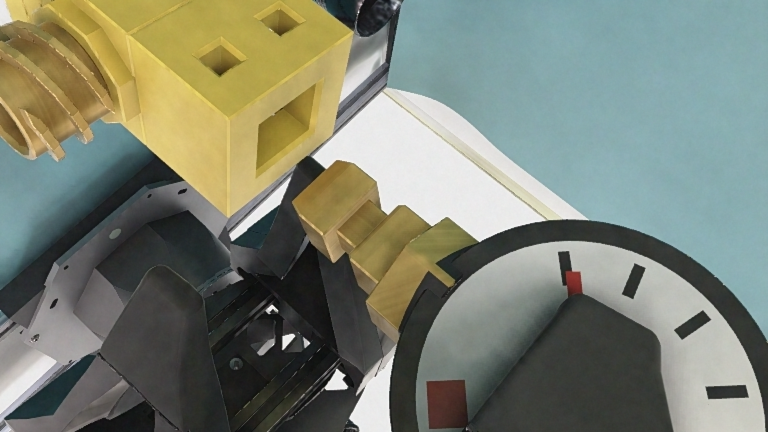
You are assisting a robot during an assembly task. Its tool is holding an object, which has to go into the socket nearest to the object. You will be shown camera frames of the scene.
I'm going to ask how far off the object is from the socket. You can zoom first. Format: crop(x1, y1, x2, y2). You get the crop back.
crop(200, 20, 580, 400)
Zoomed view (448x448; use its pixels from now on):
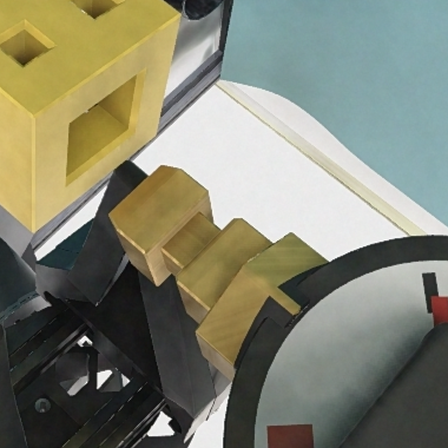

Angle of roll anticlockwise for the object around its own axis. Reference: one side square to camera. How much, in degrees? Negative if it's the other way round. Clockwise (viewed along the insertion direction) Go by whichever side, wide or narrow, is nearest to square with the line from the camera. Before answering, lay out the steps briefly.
Across its leading end, its midline runs from (111, 231) to (168, 178)
Square to the camera, that would run from (114, 234) to (166, 174)
So it's rolled about 14° clockwise
Answer: -14

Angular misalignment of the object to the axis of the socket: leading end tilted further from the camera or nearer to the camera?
further

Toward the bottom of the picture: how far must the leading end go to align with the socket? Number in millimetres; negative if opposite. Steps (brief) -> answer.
Leading end at (140, 204), socket at (105, 128)
Gap along the axis ≈ 9.1 mm
Pushed straight in, it lands at (93, 165)
Its miss has a component of 35.7 px toward the bottom of the picture
Scale that way ≈ 7.26 px/mm
Offset = 35.7 / 7.26 = 4.9 mm
Answer: -4.9

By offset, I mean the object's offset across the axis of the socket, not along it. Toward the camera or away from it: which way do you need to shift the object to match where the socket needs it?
Toward

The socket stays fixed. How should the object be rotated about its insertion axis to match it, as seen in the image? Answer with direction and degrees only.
clockwise 15 degrees
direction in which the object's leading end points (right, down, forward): [-0.73, -0.60, 0.33]
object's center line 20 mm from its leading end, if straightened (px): (250, 297)
